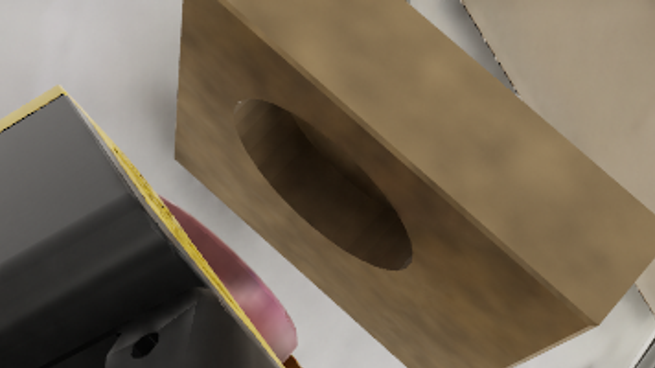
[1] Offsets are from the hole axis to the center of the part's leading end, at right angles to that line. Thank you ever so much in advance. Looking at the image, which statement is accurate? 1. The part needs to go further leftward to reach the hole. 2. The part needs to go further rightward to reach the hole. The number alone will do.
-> 2
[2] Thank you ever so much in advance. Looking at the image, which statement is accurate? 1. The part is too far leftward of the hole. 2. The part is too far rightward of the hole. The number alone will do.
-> 1
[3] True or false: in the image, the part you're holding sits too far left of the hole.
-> True
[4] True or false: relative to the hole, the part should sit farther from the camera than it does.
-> True
